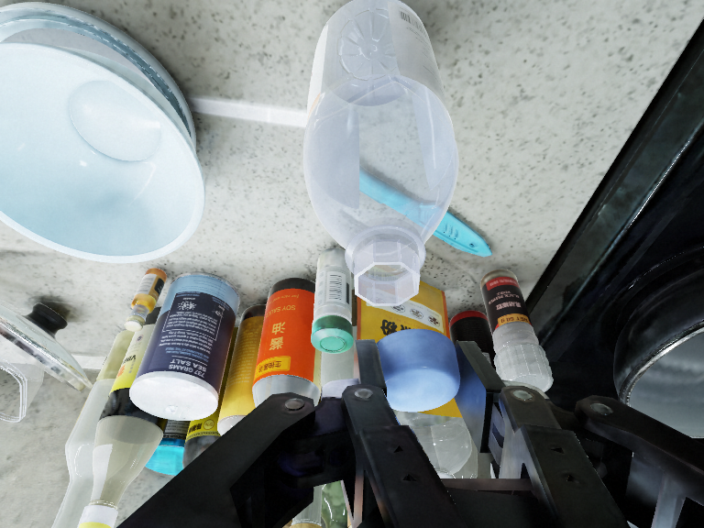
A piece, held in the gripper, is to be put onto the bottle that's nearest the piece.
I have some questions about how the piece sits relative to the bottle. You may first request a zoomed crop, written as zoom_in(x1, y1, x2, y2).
zoom_in(320, 200, 520, 400)
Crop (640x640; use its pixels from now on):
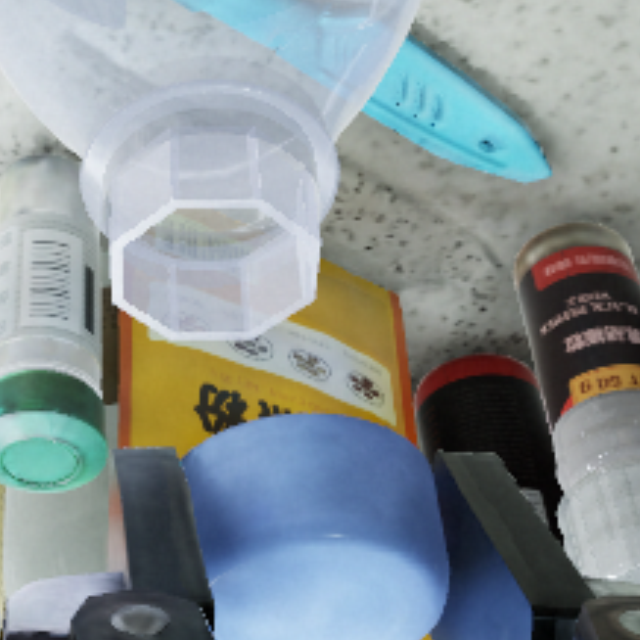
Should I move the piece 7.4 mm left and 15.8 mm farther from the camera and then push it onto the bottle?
No. That move goes the wrong way. Move the piece 7.4 mm left and 15.8 mm closer to the camera. Then slide it straight on.
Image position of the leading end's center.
(295, 498)
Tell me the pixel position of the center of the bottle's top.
(214, 273)
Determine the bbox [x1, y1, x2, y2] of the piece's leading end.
[159, 410, 433, 575]
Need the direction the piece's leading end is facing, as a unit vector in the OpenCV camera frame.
[-0.02, -0.68, 0.73]
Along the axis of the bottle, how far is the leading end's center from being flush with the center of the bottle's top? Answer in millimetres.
22.1 mm
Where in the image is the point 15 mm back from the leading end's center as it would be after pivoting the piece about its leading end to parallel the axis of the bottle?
(307, 613)
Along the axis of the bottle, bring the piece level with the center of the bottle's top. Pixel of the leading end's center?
(280, 351)
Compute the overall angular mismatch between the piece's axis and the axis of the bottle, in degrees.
2.3°
